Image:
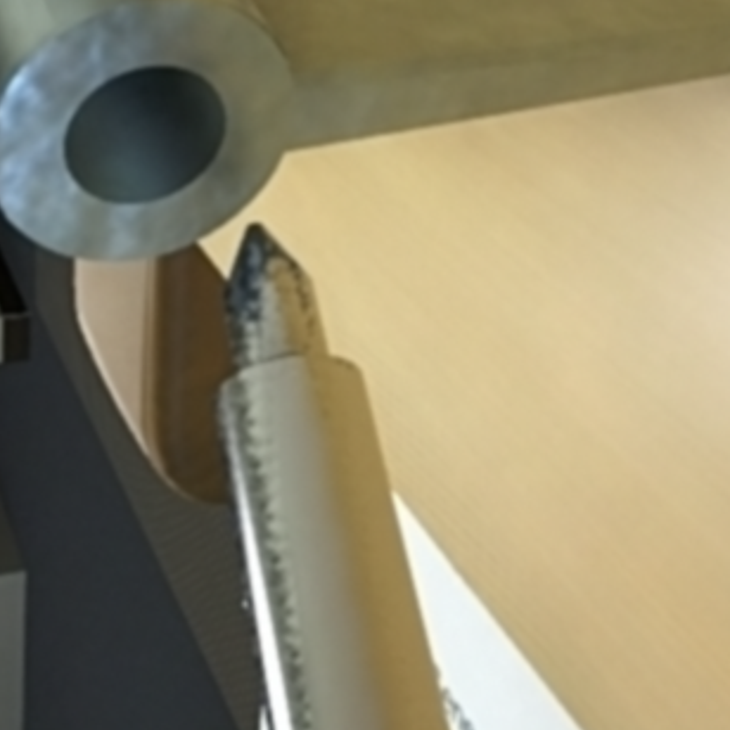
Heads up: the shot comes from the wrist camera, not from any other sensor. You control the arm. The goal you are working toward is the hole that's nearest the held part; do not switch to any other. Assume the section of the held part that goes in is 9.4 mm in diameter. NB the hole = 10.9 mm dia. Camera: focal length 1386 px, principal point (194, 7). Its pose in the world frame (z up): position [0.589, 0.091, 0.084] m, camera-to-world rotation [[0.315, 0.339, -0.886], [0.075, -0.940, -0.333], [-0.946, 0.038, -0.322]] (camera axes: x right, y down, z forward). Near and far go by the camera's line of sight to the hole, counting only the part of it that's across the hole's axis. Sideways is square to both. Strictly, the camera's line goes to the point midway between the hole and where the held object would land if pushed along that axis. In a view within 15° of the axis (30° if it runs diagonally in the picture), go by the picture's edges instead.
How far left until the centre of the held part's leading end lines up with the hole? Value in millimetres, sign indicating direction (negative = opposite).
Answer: 3.7

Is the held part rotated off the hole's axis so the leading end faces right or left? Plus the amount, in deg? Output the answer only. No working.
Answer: right, 14°

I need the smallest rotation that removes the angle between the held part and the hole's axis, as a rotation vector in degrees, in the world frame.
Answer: [1, 6, 18]

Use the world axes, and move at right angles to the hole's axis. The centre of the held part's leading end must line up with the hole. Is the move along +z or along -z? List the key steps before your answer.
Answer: Move right ≈ -3.7 mm, along [0.08, 0.47, -0.88]
Move to the far side ≈ -8.8 mm, along [-0.15, -0.86, -0.48]
z: -3.7 × -0.88 + -8.8 × -0.48 = 7.5 mm
Answer: +z

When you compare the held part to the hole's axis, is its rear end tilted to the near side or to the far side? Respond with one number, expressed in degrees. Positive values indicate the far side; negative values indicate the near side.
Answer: 13

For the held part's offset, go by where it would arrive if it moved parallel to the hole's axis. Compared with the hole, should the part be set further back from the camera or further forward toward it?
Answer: Further forward

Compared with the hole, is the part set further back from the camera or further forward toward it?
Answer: Further back

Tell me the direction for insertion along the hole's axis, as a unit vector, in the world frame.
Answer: [-0.98, 0.17, 0.00]
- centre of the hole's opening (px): (146, 136)
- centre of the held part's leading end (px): (254, 226)
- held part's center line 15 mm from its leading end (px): (297, 438)
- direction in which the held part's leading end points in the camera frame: [-0.14, -0.74, 0.66]
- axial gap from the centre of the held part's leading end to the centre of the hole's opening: 2.9 mm
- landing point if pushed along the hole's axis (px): (240, 200)
